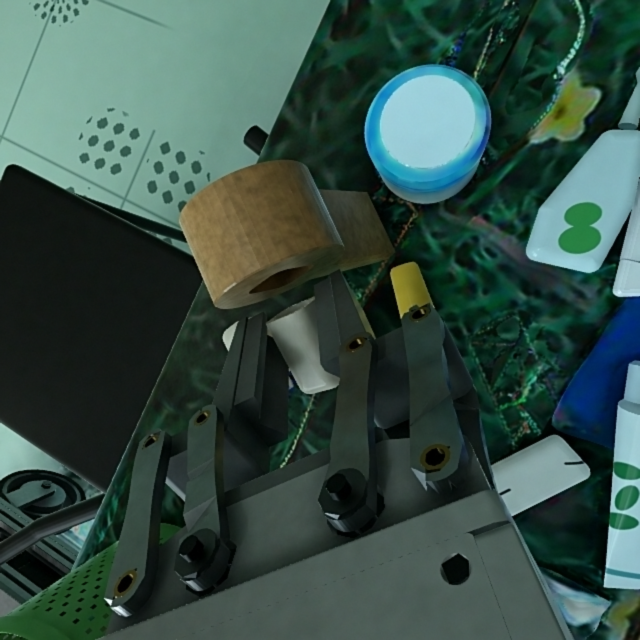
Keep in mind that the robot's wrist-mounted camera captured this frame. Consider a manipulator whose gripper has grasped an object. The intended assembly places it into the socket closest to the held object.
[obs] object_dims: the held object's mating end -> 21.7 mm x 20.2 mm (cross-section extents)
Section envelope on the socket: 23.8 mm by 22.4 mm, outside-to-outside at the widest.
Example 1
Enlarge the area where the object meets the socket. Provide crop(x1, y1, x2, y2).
crop(190, 240, 370, 420)
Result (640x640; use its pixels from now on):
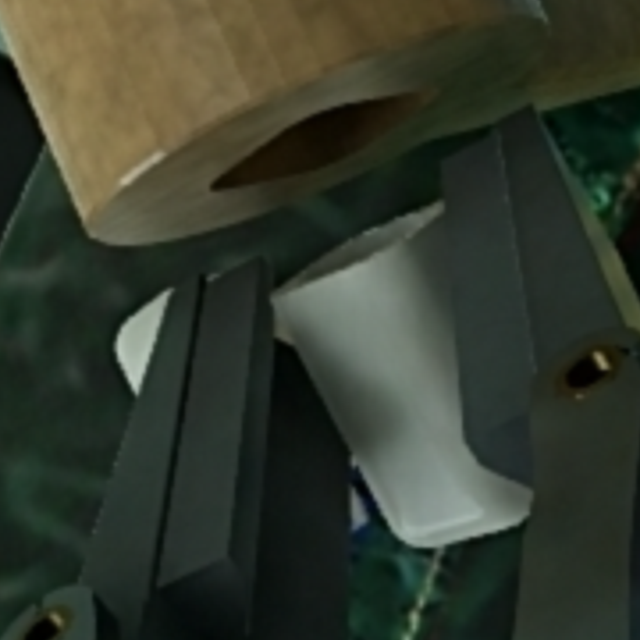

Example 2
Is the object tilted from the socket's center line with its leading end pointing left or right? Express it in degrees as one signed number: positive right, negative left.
-4

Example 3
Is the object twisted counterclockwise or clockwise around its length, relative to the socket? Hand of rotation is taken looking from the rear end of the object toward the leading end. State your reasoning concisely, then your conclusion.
Across its leading end, its midline runs from (301, 271) to (432, 215)
Matched to the socket, that would run from (308, 267) to (426, 219)
So it's rolled about 7° clockwise
Answer: clockwise

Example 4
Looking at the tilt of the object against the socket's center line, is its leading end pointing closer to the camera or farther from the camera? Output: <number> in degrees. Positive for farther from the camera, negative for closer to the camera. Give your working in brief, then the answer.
If it were straight, the object would be seen about 82° from end-on
It's seen about 96° from end-on
Its rear end leans 96 - 82 = 14° farther from the camera, so its leading end points closer to the camera
Answer: -14

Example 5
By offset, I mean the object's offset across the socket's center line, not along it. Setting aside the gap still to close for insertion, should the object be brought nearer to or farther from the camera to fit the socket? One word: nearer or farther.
nearer

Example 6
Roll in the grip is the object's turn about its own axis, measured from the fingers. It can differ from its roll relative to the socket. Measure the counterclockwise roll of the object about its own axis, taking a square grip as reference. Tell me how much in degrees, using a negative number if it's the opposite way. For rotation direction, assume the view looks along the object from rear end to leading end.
22

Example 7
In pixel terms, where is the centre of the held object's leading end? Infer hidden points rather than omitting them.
(365, 244)

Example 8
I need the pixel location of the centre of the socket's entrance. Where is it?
(324, 140)

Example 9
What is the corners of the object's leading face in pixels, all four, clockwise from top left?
(252, 306), (347, 239), (474, 184), (385, 250)

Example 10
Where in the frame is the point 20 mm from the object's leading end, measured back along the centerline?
(445, 395)

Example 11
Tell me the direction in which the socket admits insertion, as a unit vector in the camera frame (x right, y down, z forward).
[-0.41, -0.91, 0.10]

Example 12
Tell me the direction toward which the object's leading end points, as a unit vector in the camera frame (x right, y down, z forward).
[-0.46, -0.88, -0.15]

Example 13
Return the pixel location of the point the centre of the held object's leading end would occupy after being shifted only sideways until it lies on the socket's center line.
(367, 236)
